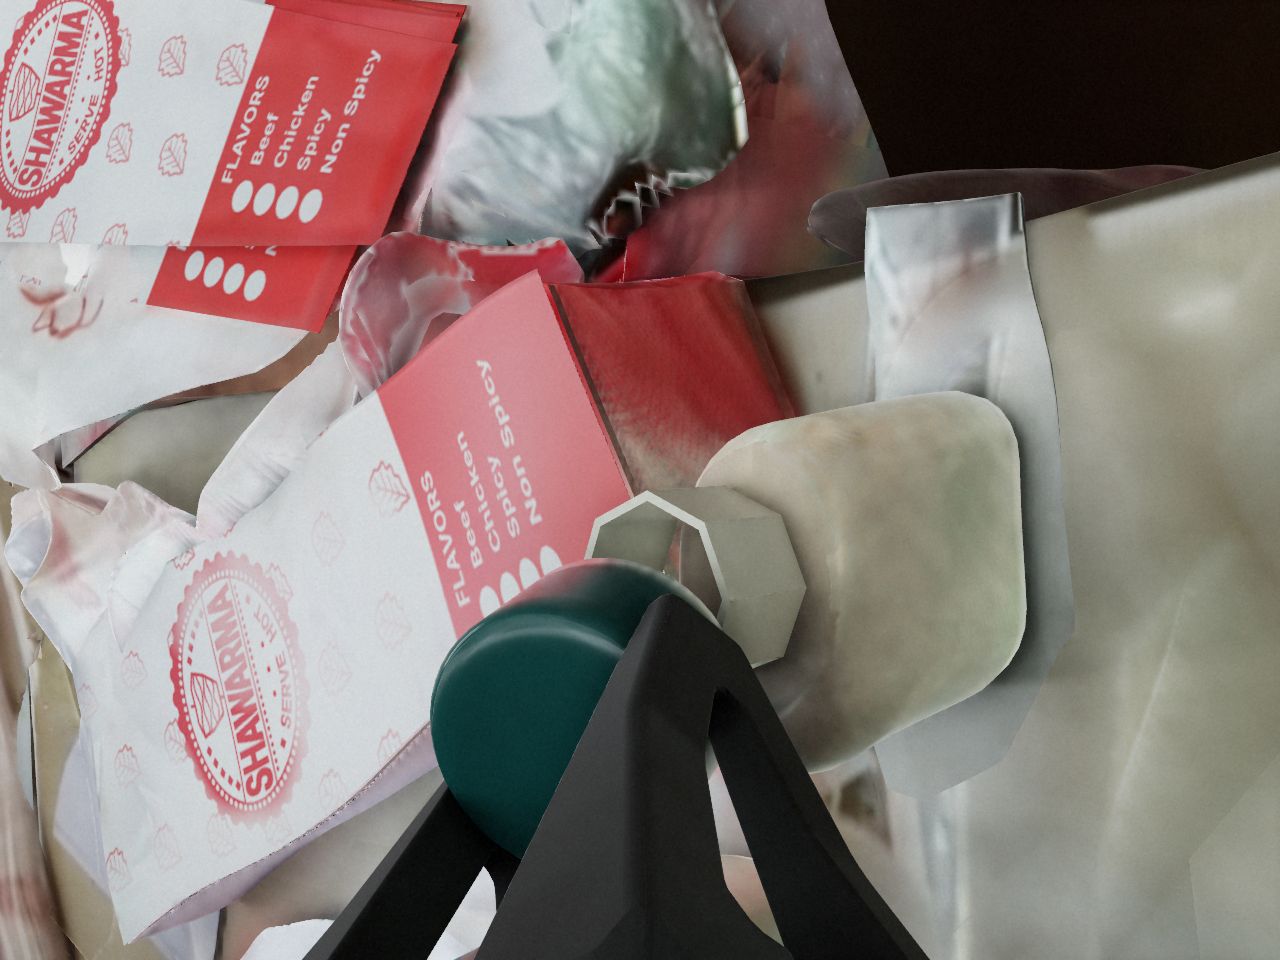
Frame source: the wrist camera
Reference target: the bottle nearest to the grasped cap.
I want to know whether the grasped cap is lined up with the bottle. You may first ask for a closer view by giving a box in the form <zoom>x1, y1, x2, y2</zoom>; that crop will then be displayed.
<zoom>320, 330, 950, 960</zoom>
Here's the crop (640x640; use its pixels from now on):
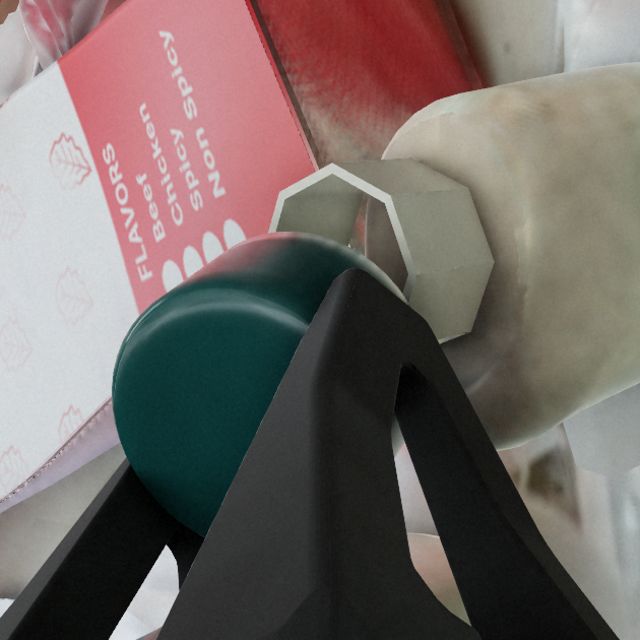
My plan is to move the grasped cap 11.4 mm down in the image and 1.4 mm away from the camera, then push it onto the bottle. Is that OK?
No. That move goes the wrong way. Tilt the grasped cap's rear end 15.3° up in the image and 19.1° away from the camera, pivoting on its leading end. Shift the grasped cap 11.4 mm up in the image and 1.4 mm away from the camera. Then guide it straight on.
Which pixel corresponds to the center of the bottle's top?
(334, 268)
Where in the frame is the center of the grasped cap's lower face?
(301, 357)
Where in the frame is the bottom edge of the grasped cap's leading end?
(338, 477)
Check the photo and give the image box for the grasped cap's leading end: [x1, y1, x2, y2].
[183, 231, 428, 478]
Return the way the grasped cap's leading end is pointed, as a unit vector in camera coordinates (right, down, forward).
[0.34, -0.22, 0.91]
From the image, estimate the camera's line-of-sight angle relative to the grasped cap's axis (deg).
30.5°
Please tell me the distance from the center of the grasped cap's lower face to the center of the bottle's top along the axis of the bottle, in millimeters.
11.1 mm
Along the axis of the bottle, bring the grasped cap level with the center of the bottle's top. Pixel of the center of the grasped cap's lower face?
(355, 345)
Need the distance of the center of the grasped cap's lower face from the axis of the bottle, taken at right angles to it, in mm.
11.5 mm
